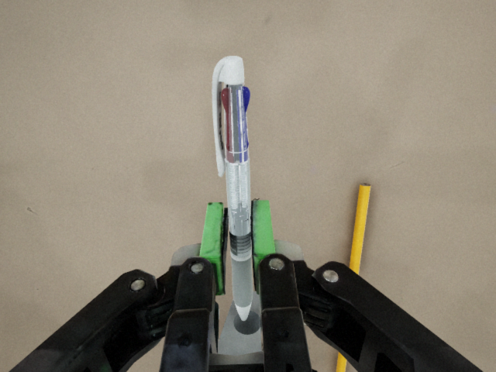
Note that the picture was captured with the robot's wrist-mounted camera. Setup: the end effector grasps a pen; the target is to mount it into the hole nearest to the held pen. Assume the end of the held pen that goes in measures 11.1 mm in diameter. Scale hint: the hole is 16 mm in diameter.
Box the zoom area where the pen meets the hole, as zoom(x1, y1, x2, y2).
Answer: zoom(190, 260, 290, 360)
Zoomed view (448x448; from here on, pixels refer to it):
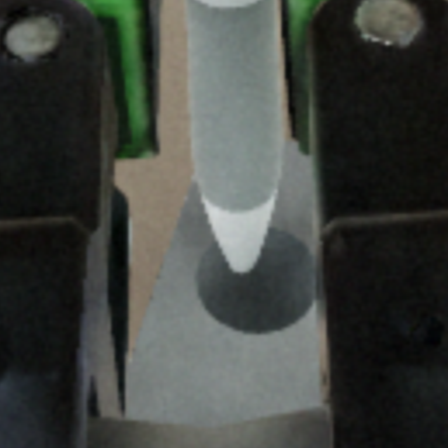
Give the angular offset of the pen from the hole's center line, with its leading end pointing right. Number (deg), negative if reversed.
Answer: 0.9
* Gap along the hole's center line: 1 mm
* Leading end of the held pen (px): [242, 262]
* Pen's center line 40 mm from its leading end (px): [232, 40]
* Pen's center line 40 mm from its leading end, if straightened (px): [238, 41]
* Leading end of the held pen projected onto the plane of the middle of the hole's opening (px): [242, 267]
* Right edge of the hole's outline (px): [320, 277]
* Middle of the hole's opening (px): [257, 278]
